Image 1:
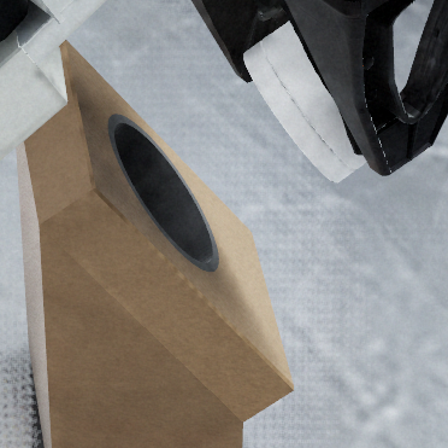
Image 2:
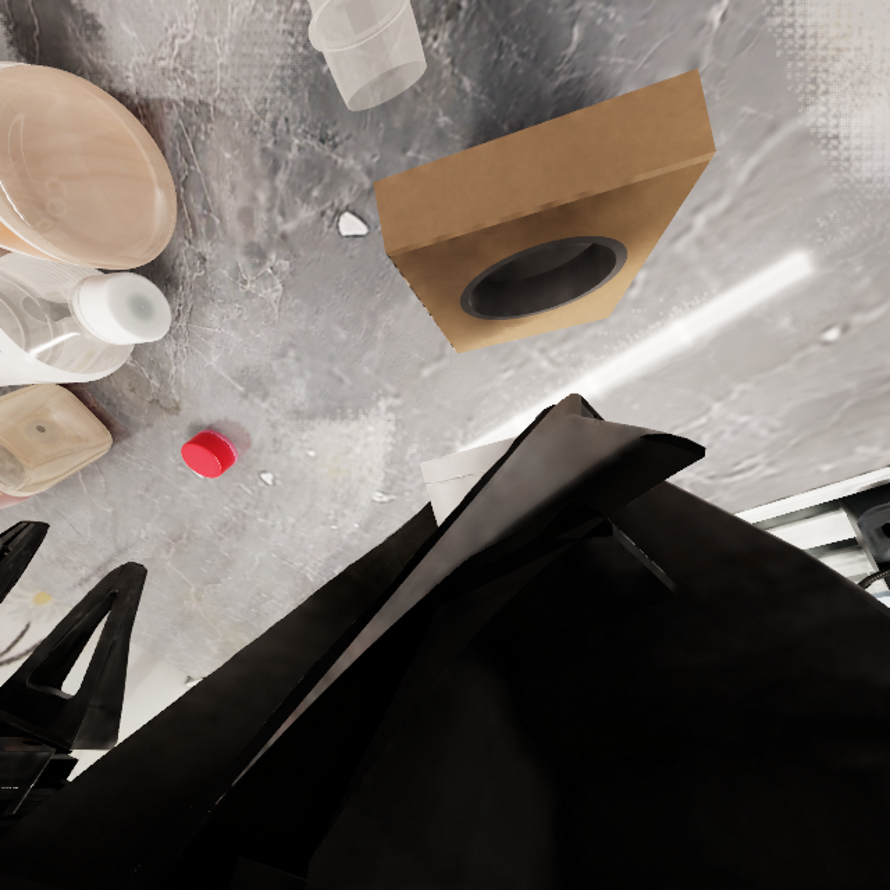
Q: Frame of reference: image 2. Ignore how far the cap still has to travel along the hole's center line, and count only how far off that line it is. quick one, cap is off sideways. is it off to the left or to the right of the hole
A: to the left
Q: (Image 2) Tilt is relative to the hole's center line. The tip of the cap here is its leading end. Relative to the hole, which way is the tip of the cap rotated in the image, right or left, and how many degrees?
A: Left, 5.1 degrees
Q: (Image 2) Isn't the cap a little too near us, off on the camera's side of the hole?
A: Yes
